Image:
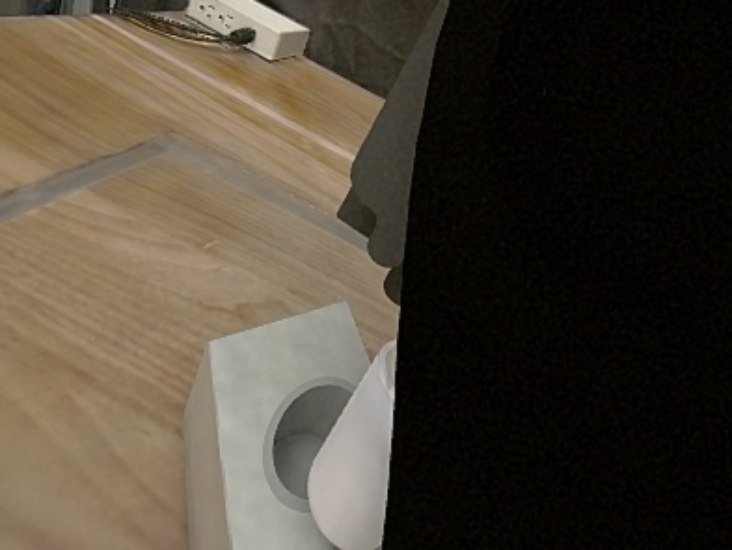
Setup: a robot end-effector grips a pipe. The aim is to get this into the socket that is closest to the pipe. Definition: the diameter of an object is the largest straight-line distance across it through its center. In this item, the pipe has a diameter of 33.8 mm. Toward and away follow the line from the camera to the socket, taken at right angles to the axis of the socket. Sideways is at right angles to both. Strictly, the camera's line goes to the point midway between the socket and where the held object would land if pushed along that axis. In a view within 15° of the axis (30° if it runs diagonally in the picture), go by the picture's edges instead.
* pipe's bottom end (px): [353, 491]
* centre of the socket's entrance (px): [323, 436]
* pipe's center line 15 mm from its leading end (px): [377, 451]
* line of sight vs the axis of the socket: 26°
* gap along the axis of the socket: 9.7 mm
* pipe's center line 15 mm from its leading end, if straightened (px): [368, 468]
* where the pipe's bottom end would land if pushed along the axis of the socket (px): [344, 505]

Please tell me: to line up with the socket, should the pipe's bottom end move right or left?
left

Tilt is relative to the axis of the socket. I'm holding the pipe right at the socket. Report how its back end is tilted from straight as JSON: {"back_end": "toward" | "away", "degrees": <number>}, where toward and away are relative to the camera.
{"back_end": "away", "degrees": 22}

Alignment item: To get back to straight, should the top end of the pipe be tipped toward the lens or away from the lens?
The top end should be tipped 22° toward the lens.

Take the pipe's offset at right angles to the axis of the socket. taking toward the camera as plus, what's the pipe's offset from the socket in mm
+10.4 mm

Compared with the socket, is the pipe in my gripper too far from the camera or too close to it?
It's too close to the camera.
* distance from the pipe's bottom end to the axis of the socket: 21.9 mm
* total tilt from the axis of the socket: 22°
